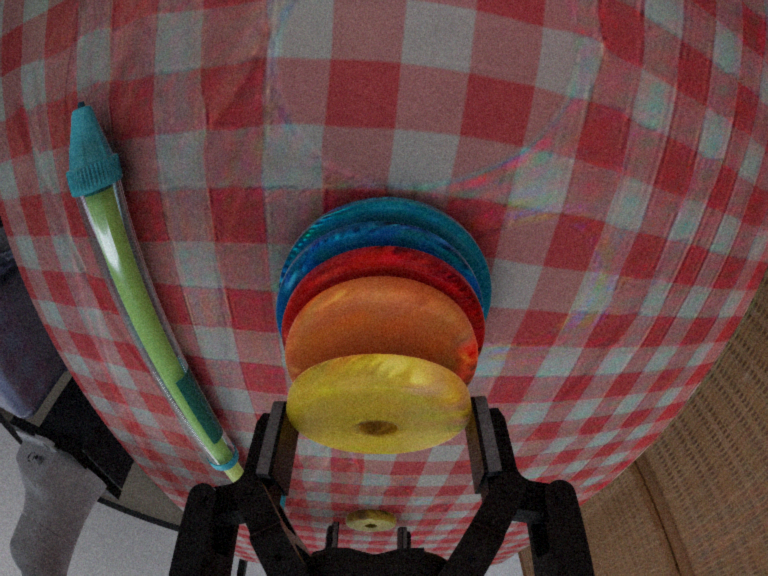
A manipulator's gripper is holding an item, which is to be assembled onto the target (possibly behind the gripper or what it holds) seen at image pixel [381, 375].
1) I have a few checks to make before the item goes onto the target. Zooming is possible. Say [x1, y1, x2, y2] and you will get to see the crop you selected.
[190, 240, 490, 540]
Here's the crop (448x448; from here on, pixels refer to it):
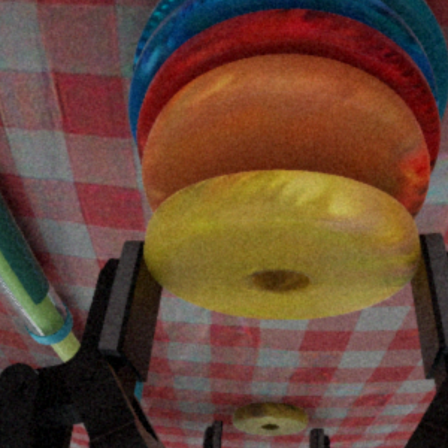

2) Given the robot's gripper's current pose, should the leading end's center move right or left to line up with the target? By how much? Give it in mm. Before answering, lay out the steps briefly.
Leading end at (282, 237), target at (286, 202)
Gap along the axis ≈ 8.8 mm
Pushed straight on, it lands at (282, 215)
Its miss has a component of 4.1 px left
Scale that way ≈ 3.35 px/mm
Offset = 4.1 / 3.35 = 1.2 mm
So: Right, 1.2 mm

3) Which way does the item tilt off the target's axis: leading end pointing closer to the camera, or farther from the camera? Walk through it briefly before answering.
If it were straight, the item would be seen about 52° from end-on
It's seen about 63° from end-on
Its back end leans 63 - 52 = 11° farther from the camera, so its leading end points closer to the camera
So: Closer

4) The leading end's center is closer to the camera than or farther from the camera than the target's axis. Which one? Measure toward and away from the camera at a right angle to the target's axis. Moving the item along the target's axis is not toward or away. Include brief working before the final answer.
Leading end at (282, 237), target at (286, 202)
Gap along the axis ≈ 8.8 mm
Pushed straight on, it lands at (282, 215)
Its miss has a component of 13.2 px farther from the camera
Scale that way ≈ 2.2 px/mm
Offset = 13.2 / 2.2 = 6.0 mm
So: Farther

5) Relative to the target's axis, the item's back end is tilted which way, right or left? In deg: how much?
Left, 1°
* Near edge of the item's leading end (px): (280, 165)
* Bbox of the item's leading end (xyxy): [153, 165, 411, 284]
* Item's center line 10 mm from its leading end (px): (282, 268)
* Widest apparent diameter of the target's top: 282 px
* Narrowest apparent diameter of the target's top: 193 px
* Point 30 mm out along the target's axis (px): (287, 287)
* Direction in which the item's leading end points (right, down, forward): [0.00, -0.70, 0.71]
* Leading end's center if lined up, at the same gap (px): (286, 224)
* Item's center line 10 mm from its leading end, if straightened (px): (282, 265)
